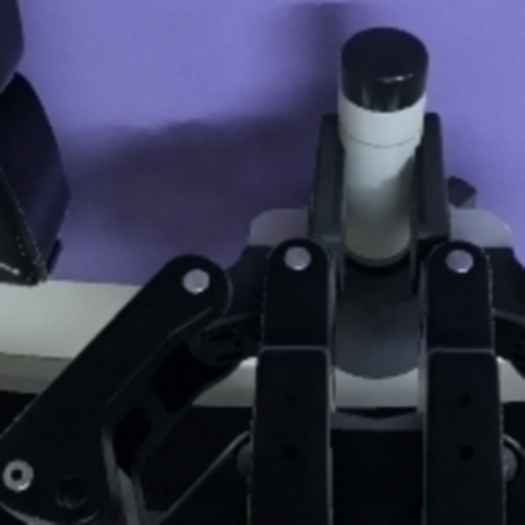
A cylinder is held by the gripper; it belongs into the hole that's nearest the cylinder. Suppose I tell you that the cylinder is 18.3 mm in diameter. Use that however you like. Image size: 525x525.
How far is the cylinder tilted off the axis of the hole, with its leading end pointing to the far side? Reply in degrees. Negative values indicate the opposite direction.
5
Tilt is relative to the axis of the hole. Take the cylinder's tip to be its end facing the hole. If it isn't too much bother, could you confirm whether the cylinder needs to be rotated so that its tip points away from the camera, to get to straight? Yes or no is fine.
No
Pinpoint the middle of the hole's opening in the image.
(378, 247)
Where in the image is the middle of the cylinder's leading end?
(375, 238)
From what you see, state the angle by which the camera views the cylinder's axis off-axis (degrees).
38 degrees
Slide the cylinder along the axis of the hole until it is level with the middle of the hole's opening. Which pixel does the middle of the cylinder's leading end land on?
(375, 254)
